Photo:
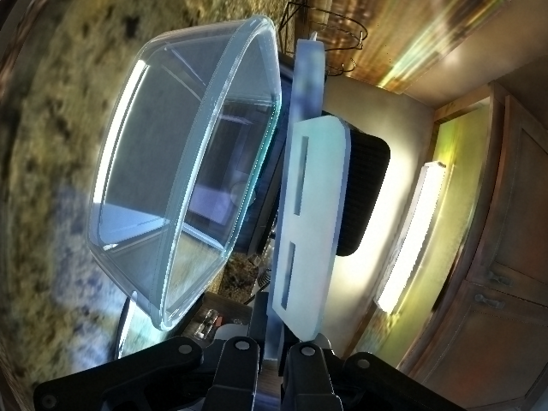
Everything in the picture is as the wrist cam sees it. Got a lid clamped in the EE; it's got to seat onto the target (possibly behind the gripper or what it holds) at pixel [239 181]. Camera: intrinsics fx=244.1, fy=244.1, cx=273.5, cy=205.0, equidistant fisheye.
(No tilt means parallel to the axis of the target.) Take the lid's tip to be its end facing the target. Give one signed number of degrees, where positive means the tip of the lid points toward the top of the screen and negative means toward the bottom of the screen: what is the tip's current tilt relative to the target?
-13
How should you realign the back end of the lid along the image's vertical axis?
Tilt it down
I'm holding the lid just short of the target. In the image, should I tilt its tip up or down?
Up
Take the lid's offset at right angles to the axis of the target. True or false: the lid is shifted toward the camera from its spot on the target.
False
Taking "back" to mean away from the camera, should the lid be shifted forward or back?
forward
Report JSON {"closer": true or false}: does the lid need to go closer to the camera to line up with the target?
{"closer": true}
